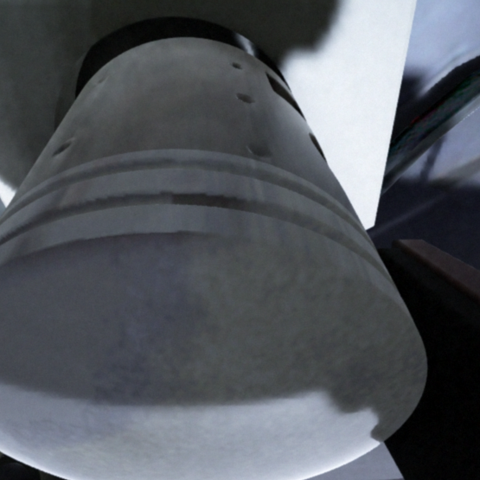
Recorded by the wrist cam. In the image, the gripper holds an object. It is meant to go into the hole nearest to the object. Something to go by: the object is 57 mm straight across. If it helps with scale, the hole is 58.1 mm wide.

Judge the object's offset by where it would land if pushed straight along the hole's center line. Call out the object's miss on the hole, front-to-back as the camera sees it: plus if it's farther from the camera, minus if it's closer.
+2.2 mm
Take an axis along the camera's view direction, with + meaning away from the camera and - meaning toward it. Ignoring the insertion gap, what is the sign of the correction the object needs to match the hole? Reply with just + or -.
-
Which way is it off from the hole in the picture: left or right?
Right
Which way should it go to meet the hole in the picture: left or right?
Left
